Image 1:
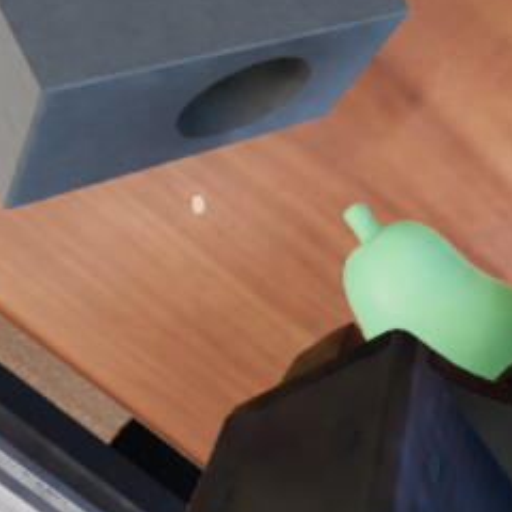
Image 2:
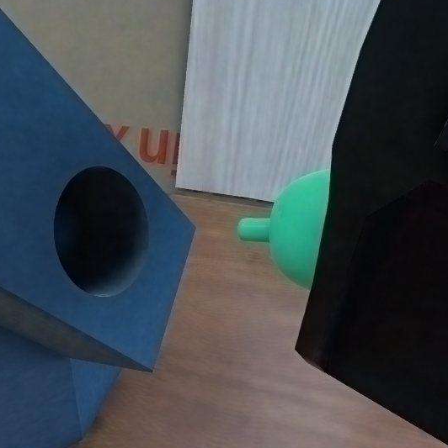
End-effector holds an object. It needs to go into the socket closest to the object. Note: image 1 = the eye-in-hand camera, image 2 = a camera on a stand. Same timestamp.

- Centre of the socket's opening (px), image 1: (245, 98)
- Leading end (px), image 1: (351, 206)
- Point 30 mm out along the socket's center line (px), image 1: (321, 238)
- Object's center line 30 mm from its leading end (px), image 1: (446, 340)
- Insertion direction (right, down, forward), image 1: [-0.50, -0.86, 0.14]
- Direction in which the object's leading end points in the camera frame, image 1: [-0.58, -0.81, 0.03]
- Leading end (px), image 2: (240, 229)
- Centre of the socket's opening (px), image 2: (107, 231)
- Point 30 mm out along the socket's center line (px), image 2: (234, 221)
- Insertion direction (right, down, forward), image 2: [-0.82, 0.06, 0.57]
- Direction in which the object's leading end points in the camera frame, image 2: [-0.88, -0.03, 0.47]
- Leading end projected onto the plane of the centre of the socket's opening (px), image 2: (131, 236)
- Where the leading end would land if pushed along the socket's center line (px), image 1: (282, 82)
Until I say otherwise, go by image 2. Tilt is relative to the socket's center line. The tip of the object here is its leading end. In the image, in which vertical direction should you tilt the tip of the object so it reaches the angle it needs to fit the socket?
Down
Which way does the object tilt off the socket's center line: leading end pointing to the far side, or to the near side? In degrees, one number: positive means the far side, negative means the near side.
-6
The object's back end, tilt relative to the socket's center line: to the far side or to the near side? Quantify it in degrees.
Far side, 6°
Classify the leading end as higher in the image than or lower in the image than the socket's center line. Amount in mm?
Lower, 1.6 mm
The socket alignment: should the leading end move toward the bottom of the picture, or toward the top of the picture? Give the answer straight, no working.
Up
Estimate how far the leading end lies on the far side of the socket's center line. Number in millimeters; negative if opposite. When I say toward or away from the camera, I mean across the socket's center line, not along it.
+7.3
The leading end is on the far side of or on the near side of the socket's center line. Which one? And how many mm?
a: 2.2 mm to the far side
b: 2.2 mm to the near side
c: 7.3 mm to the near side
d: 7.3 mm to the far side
d
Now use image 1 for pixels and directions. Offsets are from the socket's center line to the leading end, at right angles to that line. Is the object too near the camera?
No
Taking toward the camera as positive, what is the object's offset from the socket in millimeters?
-1.3 mm
